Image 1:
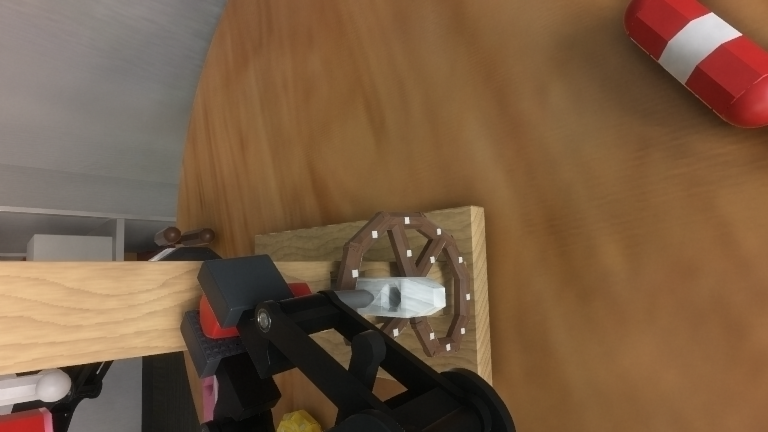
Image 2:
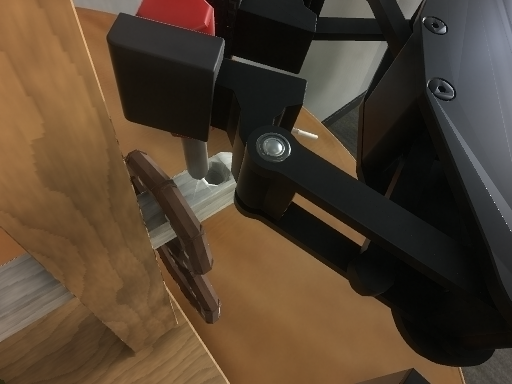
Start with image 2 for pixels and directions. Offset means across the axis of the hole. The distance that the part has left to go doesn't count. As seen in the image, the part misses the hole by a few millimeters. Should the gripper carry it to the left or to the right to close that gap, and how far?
To the right, 4.9 mm
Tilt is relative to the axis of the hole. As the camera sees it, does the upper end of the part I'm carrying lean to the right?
No
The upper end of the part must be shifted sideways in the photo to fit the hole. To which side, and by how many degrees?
Right, 3°
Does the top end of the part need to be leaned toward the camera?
No
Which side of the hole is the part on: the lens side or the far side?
the lens side
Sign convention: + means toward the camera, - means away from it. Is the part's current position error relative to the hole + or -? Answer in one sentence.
The error is +.
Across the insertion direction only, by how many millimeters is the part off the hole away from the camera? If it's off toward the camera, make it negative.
-3.3 mm
